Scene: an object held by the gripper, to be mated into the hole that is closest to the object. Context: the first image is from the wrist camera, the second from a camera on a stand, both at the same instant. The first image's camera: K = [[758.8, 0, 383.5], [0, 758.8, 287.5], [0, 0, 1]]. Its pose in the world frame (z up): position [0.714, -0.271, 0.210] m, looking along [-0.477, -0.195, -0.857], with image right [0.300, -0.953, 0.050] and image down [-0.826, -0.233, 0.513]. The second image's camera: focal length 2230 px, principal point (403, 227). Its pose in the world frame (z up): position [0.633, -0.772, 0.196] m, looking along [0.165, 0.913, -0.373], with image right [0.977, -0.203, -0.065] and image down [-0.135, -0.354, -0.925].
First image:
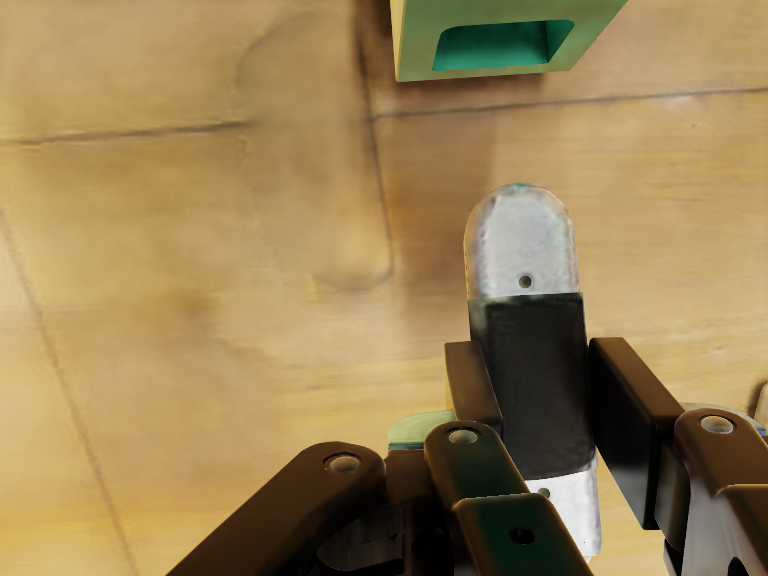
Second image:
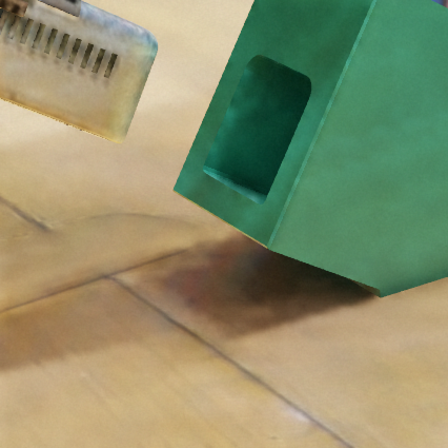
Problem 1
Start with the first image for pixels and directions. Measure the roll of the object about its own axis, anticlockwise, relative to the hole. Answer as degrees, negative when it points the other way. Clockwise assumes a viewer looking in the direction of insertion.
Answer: 6
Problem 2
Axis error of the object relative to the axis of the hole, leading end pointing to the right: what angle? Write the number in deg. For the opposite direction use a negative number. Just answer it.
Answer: -1
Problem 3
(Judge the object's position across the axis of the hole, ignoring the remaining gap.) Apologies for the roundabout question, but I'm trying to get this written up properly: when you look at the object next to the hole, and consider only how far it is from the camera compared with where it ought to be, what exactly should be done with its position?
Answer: Move it closer to the camera
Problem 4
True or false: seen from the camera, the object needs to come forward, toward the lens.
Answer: True
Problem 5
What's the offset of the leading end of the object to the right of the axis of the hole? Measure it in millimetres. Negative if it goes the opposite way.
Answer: 0
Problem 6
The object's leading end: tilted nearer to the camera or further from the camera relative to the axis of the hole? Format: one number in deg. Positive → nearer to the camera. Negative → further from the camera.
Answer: 0
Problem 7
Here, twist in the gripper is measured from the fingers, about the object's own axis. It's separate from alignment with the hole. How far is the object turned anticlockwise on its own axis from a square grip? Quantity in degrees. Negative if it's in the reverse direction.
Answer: 5
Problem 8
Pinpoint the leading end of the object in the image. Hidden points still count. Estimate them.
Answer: (512, 189)
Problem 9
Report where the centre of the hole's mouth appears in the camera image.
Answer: (499, 47)
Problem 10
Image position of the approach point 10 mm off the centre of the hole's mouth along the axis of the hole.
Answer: (502, 91)
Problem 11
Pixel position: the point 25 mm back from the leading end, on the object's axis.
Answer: (521, 298)
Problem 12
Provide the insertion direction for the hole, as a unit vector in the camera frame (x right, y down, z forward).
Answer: [-0.07, -1.00, 0.03]
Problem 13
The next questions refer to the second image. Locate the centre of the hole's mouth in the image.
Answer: (257, 126)
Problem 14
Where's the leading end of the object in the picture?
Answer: (134, 90)
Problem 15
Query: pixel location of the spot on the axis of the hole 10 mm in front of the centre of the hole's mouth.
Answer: (220, 112)
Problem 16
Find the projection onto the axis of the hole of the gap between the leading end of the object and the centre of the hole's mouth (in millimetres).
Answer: 32
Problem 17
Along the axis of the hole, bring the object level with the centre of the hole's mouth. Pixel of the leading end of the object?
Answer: (255, 138)
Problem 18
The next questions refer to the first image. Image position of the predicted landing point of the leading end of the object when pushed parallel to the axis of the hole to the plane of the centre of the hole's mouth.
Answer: (501, 50)
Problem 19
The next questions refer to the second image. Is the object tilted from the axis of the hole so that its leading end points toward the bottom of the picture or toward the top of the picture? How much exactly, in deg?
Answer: 0°
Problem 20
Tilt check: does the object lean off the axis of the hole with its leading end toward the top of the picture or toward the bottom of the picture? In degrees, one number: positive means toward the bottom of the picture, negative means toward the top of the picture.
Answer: 0
